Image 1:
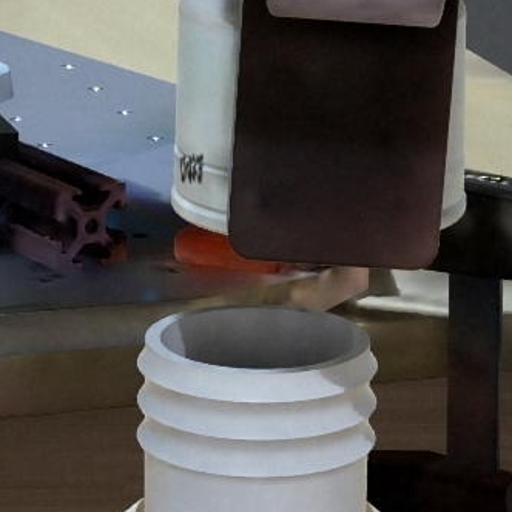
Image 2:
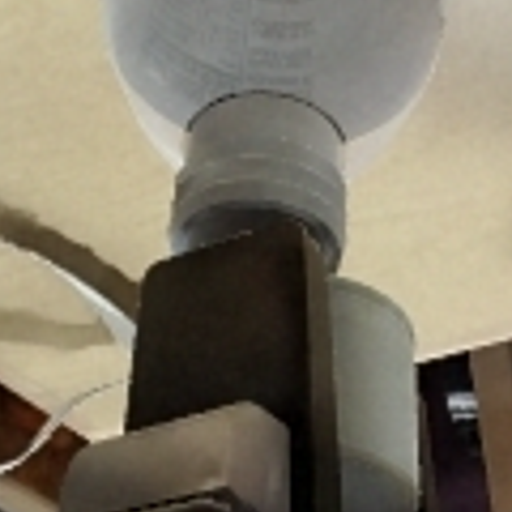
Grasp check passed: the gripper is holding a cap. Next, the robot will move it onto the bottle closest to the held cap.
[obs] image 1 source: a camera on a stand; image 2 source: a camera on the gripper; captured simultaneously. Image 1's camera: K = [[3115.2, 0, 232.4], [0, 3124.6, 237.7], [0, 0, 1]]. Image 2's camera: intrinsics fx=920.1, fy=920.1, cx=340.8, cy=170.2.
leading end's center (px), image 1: (318, 206)
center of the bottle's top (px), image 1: (257, 337)
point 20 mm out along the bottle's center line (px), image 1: (260, 163)
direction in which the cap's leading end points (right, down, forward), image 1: [-0.01, 0.96, 0.27]
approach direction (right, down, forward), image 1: [-0.01, 0.96, 0.28]
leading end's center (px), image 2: (296, 340)
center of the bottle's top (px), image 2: (256, 254)
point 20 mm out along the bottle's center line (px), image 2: (247, 375)
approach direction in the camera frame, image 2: [0.00, -0.74, 0.68]
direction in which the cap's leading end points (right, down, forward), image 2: [0.00, -0.73, 0.68]
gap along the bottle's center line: 15.5 mm
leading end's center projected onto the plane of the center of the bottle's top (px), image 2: (299, 249)
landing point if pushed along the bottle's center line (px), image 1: (315, 341)

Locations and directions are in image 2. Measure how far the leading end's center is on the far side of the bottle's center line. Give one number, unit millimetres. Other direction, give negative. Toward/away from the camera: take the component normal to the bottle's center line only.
-1.8

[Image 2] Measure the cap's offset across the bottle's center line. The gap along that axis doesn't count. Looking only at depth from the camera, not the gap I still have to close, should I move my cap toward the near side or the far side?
Toward the far side.

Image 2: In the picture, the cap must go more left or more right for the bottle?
More left

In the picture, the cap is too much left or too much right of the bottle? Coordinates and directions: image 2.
Too much right
